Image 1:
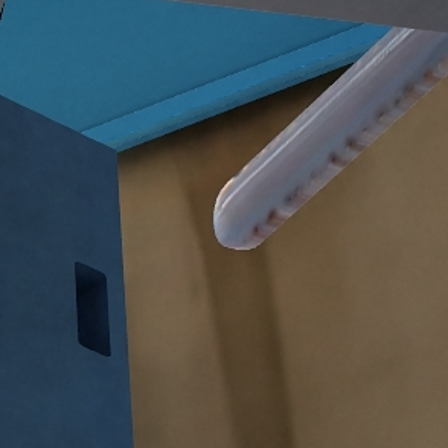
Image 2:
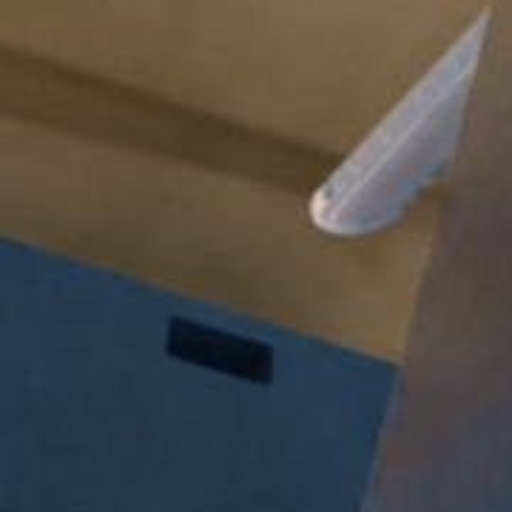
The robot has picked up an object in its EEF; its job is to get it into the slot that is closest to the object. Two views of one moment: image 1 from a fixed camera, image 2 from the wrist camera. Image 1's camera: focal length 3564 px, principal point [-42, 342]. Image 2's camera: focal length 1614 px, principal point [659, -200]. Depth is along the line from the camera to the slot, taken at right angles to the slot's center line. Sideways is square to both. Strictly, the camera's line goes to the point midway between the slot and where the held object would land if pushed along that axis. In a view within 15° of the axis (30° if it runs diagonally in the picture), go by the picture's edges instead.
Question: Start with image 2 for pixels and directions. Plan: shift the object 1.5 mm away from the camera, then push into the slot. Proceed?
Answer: No. That move goes the wrong way. Tilt the object's rear end 5.9 degrees away from the camera, pivoting on its leading end. Roll it 8.3 degrees clockwise, as seen from its rear end. Shift the object 1.5 mm towards the camera. Then guide it straight in.

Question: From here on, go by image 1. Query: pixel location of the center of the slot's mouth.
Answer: [92, 308]

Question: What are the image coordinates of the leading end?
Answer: [219, 232]

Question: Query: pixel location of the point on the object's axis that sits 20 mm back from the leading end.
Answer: [316, 143]

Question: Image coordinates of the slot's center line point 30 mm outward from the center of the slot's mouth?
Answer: [248, 197]

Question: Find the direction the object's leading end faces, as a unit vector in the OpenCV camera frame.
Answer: [-0.54, 0.52, 0.66]

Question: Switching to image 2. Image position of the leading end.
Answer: [334, 226]

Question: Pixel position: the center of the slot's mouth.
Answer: [221, 350]

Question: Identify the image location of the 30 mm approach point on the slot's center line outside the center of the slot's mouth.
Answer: [365, 197]

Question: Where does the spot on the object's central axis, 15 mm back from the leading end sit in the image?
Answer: [405, 153]

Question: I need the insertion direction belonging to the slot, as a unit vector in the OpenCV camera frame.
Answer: [-0.62, 0.68, 0.39]

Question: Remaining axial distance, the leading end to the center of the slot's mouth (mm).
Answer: 22.9 mm

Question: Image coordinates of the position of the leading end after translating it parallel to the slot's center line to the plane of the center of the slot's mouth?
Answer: [226, 341]

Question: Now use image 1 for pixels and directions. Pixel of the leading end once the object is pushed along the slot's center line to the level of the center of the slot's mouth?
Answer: [101, 316]
